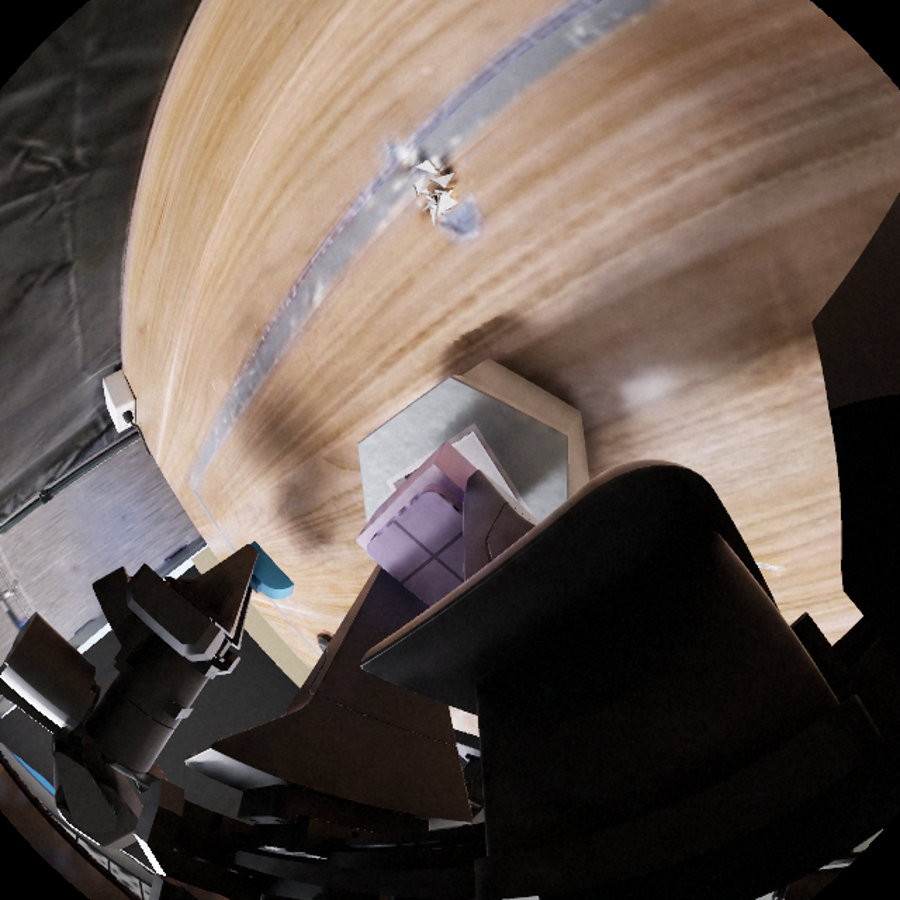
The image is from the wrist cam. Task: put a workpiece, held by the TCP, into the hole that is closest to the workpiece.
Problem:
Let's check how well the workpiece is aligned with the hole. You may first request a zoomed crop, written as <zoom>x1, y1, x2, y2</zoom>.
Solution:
<zoom>330, 320, 630, 620</zoom>
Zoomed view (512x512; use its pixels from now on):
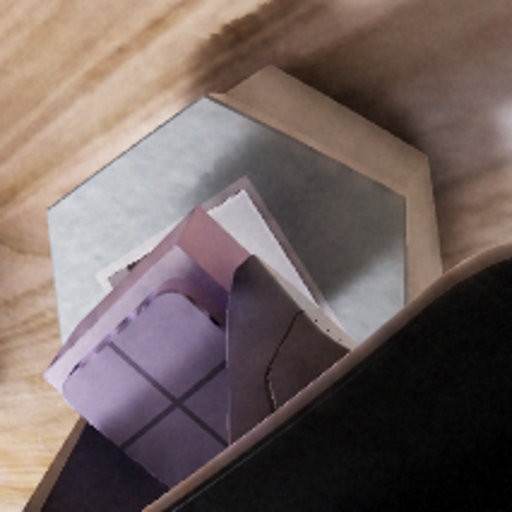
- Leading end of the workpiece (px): [202, 328]
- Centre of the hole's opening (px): [219, 310]
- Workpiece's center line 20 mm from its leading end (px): [182, 389]
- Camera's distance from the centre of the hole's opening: 13.2 cm
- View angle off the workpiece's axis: 28.1 degrees
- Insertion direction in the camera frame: [0.29, -0.16, 0.94]
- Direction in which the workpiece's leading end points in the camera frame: [0.14, -0.30, 0.94]
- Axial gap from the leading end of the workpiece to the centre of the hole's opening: 15.3 mm
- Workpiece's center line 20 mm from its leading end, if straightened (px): [163, 370]
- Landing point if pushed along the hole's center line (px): [225, 304]
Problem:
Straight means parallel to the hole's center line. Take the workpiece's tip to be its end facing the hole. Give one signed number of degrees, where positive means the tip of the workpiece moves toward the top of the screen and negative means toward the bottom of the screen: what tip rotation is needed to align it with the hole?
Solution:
-8.0
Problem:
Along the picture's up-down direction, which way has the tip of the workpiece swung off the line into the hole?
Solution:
Upward
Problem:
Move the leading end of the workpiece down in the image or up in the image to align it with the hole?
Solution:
Down
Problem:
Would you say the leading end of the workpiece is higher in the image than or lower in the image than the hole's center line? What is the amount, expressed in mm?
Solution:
Higher, 1.4 mm
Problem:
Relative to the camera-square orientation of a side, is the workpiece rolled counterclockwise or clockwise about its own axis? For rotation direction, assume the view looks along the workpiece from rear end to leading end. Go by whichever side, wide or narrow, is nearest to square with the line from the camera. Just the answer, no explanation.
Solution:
Clockwise
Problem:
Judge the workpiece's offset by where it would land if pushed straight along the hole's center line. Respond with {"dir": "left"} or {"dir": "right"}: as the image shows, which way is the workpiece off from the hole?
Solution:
{"dir": "right"}
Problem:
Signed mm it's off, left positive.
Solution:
-1.2 mm
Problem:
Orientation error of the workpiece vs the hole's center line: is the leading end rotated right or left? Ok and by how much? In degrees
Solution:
Left, 8.2 degrees
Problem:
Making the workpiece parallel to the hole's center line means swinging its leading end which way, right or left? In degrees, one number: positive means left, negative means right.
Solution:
-8.2
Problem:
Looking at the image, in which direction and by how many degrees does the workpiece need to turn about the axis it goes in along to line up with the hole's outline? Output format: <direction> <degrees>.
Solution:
clockwise 10.7
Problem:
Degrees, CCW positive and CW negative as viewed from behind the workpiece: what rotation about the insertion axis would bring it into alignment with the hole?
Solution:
-10.7°
